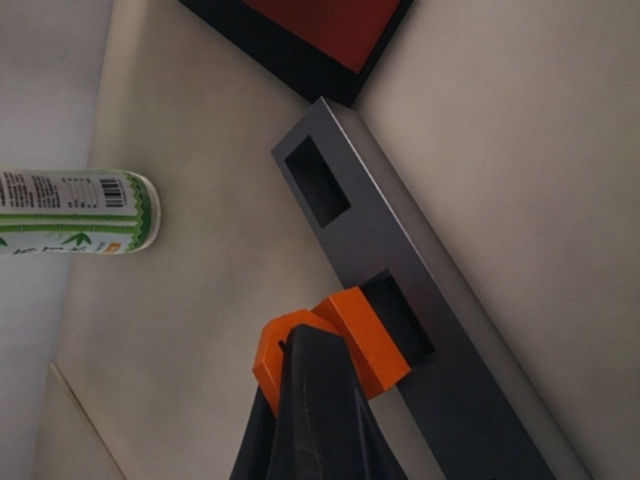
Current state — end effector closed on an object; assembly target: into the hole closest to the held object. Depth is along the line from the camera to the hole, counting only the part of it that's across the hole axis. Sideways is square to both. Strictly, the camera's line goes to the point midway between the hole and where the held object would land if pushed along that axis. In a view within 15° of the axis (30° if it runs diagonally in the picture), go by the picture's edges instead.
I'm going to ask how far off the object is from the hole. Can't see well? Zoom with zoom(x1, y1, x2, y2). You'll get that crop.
zoom(130, 110, 450, 430)
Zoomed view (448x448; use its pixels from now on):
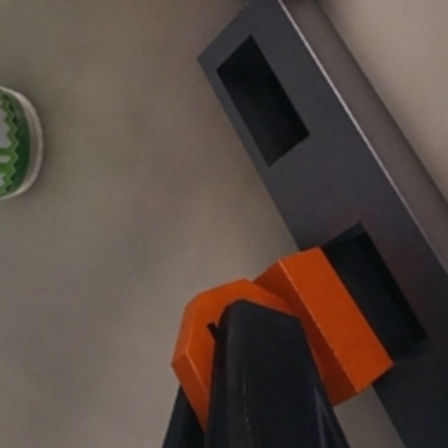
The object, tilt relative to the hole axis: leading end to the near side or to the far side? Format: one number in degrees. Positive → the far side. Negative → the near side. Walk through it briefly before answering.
If it were straight, the object would be seen about 33° from end-on
It's seen about 36° from end-on
Its back end leans 36 - 33 = 3° to the far side, so its leading end points to the near side
Final answer: -3
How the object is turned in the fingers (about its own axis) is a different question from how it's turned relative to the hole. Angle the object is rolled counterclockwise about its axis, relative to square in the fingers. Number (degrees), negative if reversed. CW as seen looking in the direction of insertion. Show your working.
Across its leading end, its midline runs from [300, 260] to [372, 376]
Square in the fingers, that would run from [302, 259] to [369, 377]
So it's rolled about 3° counterclockwise
Final answer: 3
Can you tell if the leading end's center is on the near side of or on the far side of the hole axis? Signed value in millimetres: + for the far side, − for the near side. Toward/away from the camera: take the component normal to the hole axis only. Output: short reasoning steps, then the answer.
Leading end at [334, 316], hole at [370, 297]
Gap along the axis ≈ 2.2 mm
Pushed straight in, it lands at [338, 314]
Its miss has a component of 36.9 px to the far side
Scale that way ≈ 2.84 px/mm
Offset = 36.9 / 2.84 = 13.0 mm
Final answer: 13.0
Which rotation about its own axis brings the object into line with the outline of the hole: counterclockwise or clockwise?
clockwise
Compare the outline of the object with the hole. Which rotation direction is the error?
Counterclockwise
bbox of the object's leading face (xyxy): [283, 245, 394, 387]
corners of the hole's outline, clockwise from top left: [314, 250], [360, 221], [435, 350], [381, 373]
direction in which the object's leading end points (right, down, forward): [0.62, -0.08, 0.78]
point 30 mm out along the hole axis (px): [321, 324]
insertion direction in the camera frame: [0.58, -0.05, 0.81]
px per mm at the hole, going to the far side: 3.0
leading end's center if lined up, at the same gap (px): [367, 298]
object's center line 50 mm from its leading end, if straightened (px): [231, 373]
